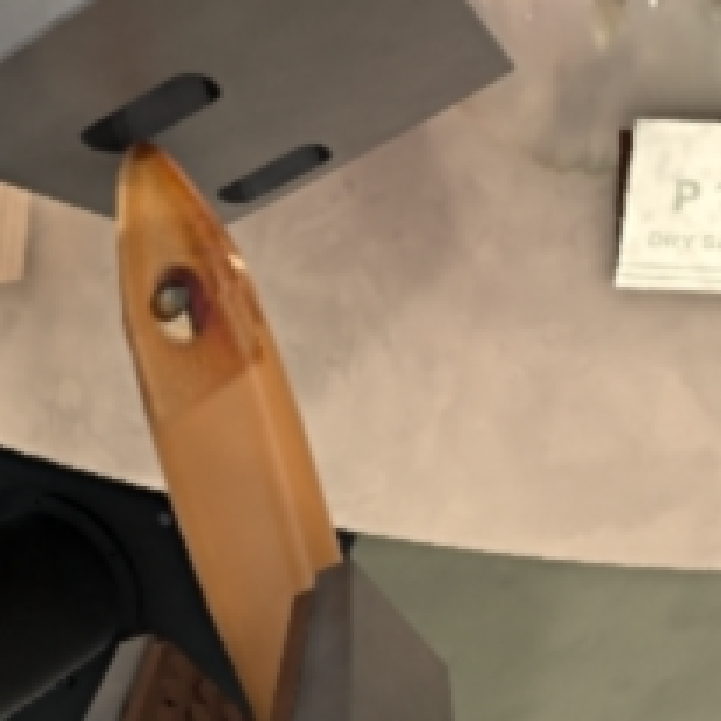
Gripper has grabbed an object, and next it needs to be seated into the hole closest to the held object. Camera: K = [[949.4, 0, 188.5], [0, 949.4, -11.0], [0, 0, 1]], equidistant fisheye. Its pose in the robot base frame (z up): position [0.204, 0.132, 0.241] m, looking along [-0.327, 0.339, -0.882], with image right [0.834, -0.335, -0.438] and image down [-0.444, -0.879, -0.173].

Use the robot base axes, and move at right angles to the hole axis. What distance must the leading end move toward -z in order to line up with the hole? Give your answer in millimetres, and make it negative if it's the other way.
-3.2
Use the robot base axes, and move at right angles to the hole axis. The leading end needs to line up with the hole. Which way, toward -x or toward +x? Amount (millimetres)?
+x, 4.8 mm
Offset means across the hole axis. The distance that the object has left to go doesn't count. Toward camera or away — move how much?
5.1 mm toward the camera.
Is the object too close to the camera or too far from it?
Too far
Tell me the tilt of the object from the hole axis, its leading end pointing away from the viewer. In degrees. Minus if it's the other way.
13
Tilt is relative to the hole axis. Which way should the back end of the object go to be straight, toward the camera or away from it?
Away from the camera, by 13°.
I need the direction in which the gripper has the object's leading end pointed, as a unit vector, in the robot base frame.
[-0.17, 0.89, -0.43]
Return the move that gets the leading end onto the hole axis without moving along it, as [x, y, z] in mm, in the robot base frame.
[4.8, 1.1, 3.2]
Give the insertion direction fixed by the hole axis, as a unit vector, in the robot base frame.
[-0.07, 0.97, -0.24]
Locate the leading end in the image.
(140, 143)
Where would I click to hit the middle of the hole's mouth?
(150, 115)
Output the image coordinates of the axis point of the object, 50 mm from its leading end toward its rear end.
(223, 421)
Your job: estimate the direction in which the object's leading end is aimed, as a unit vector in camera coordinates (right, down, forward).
[-0.25, -0.63, 0.73]
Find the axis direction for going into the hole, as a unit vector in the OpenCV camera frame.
[-0.27, -0.78, 0.56]
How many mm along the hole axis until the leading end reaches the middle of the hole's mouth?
1.7 mm
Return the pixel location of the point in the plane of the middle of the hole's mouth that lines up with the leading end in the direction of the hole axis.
(137, 134)
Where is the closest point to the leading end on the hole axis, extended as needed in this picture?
(153, 124)
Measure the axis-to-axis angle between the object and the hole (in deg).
13°
